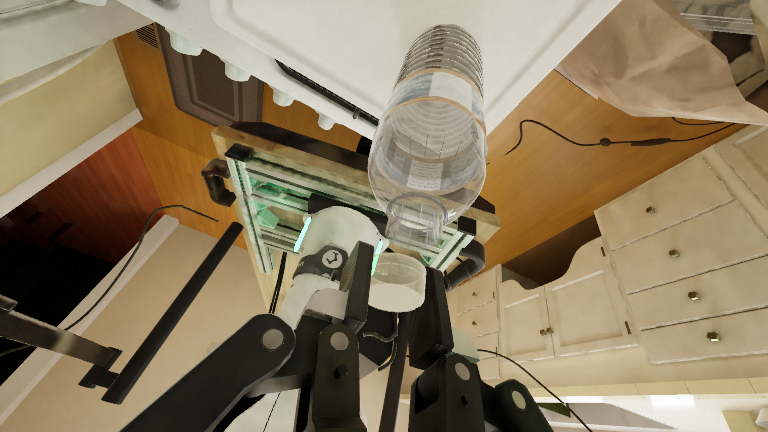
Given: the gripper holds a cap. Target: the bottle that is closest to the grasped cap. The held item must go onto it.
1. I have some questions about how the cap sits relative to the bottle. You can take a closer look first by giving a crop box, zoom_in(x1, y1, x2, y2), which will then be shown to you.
zoom_in(330, 180, 470, 320)
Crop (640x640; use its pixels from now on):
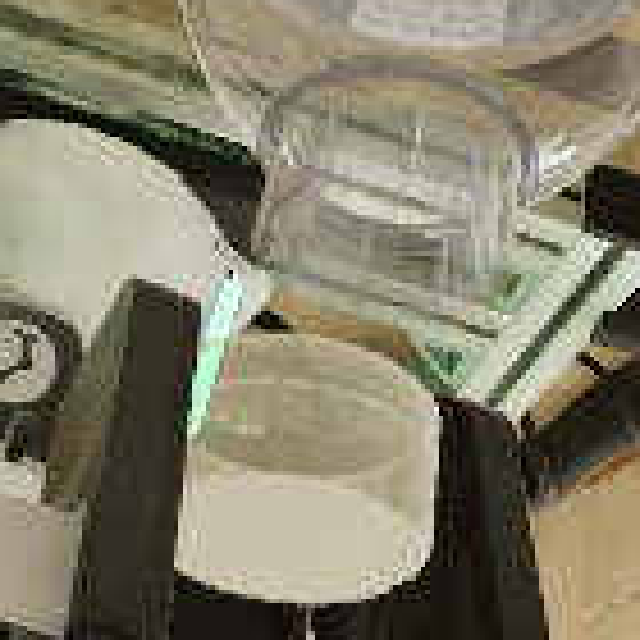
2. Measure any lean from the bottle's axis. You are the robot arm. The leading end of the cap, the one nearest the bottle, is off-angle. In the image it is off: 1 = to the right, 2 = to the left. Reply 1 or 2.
2
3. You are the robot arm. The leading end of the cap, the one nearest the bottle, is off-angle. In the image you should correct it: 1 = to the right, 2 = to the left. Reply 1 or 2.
1
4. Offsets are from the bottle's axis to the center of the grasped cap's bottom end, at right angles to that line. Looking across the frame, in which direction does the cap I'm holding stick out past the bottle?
To the left.
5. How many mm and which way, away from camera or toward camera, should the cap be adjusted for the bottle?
10.9 mm toward the camera.
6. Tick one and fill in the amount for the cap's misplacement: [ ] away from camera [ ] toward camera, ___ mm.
Away from camera, 10.9 mm
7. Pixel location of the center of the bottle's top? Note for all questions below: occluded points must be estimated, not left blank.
[380, 251]
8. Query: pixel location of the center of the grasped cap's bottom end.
[294, 414]
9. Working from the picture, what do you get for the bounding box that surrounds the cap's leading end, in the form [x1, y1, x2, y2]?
[151, 331, 439, 484]
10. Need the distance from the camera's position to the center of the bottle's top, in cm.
12.0 cm
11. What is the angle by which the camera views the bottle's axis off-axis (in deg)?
53°
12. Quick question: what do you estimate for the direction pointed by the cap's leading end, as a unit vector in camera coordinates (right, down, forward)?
[0.12, -0.74, 0.66]
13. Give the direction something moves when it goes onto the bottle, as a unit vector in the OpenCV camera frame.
[0.21, -0.74, 0.64]
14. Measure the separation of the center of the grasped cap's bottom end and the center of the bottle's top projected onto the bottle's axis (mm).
12.8 mm
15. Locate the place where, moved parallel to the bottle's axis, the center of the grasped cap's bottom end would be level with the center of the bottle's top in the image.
[317, 305]
